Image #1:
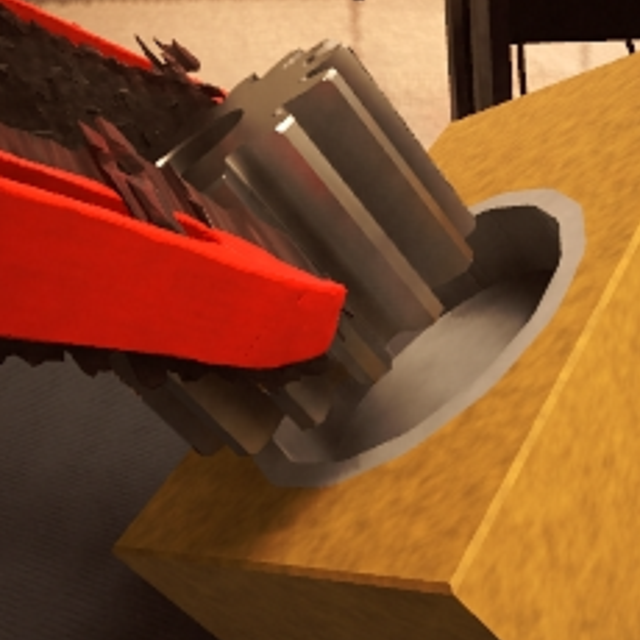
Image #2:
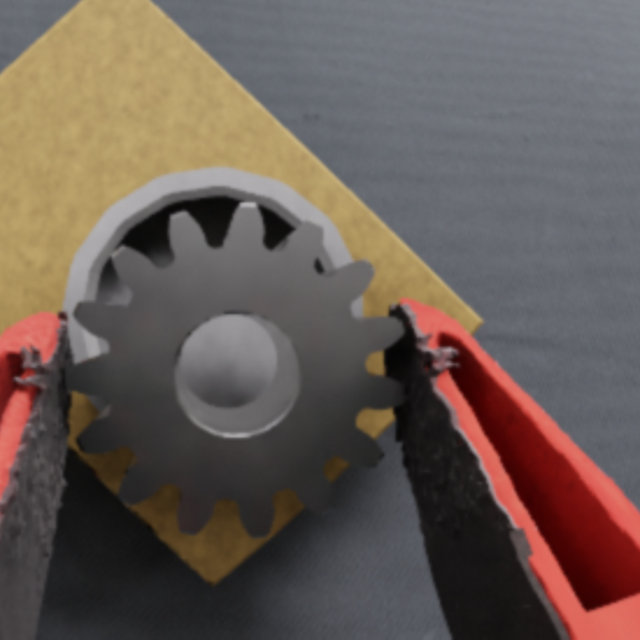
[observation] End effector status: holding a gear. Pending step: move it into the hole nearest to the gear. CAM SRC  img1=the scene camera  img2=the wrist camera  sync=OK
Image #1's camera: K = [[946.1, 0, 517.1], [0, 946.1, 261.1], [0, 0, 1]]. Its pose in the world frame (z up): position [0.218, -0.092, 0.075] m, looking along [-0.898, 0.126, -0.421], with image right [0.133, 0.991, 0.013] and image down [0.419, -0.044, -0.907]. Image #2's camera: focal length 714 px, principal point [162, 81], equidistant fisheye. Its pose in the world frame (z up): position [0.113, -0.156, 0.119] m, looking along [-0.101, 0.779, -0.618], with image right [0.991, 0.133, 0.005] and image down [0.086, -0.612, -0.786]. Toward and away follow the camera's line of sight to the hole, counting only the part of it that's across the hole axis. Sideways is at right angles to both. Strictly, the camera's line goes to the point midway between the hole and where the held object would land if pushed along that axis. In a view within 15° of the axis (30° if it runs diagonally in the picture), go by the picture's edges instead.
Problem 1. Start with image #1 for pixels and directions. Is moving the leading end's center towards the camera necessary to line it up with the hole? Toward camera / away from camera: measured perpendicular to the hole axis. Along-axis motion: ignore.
no

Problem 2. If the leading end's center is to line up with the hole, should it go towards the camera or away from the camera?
away

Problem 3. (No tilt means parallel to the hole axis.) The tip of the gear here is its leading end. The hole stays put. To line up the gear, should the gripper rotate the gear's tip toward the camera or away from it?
Rotate the tip 2° toward the camera.

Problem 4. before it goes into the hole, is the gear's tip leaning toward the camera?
no

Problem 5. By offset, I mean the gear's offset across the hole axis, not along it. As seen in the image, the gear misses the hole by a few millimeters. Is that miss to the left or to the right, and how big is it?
To the left, 7 mm

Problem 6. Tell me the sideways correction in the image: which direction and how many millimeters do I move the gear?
Right, 7 mm
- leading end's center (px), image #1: [331, 319]
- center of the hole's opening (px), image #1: [413, 322]
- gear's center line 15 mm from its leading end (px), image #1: [249, 227]
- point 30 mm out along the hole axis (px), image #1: [252, 137]
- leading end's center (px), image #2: [228, 361]
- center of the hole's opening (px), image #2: [213, 316]
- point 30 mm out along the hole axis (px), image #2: [212, 323]
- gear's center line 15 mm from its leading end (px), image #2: [233, 368]
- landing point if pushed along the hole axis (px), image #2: [227, 357]
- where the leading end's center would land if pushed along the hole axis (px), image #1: [371, 363]

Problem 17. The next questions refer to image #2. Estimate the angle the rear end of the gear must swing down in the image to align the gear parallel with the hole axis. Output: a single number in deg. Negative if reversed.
1
